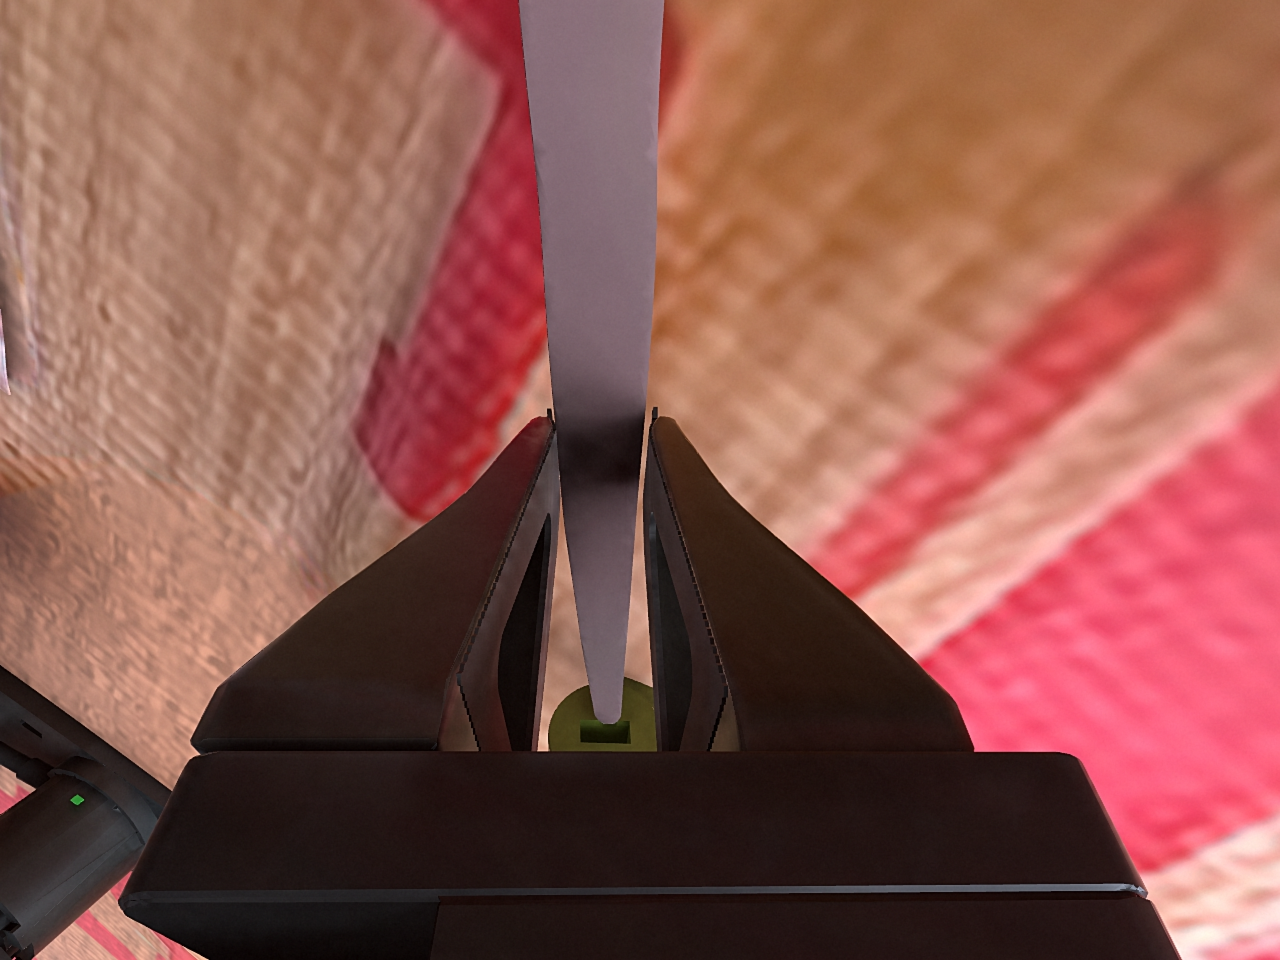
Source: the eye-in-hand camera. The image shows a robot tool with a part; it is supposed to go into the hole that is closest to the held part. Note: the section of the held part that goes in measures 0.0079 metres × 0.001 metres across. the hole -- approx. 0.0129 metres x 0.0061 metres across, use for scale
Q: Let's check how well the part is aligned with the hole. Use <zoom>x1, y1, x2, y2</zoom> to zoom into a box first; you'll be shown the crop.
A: <zoom>520, 630, 660, 770</zoom>
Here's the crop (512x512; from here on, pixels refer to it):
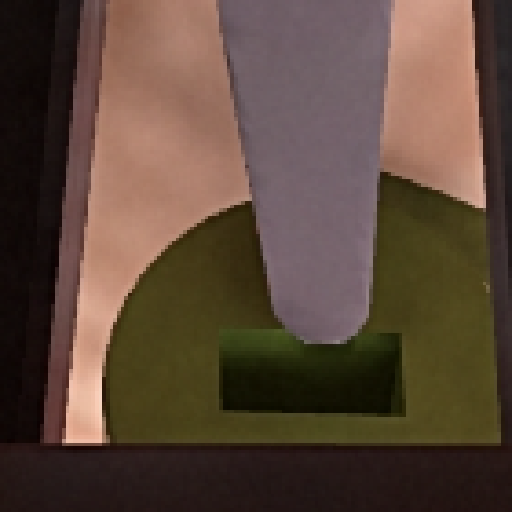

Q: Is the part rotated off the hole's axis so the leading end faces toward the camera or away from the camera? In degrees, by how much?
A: Toward, 8°

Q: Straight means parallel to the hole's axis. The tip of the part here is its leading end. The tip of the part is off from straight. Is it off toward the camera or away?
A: toward

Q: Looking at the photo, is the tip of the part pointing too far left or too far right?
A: It's pointing too far right.

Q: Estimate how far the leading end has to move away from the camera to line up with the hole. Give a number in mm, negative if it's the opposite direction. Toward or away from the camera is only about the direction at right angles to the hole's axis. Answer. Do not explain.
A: -1.9

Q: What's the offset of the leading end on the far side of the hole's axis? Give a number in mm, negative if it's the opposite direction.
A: 1.9

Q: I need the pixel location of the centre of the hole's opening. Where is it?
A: (311, 371)

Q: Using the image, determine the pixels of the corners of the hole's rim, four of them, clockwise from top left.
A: (220, 327), (405, 333), (405, 416), (214, 410)

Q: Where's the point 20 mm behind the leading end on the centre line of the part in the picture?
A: (319, 142)

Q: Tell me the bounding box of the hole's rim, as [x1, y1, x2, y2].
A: [214, 327, 405, 416]

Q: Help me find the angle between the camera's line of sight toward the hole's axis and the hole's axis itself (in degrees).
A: 29°

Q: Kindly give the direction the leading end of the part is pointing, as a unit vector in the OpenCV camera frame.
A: [-0.02, 0.84, 0.54]

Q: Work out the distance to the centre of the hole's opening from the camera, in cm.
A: 17.7 cm

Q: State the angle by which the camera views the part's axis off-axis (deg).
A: 37°

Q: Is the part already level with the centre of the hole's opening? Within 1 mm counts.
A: Yes

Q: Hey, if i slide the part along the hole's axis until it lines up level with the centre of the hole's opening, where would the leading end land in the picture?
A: (320, 346)

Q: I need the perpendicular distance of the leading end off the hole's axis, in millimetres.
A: 1.9 mm
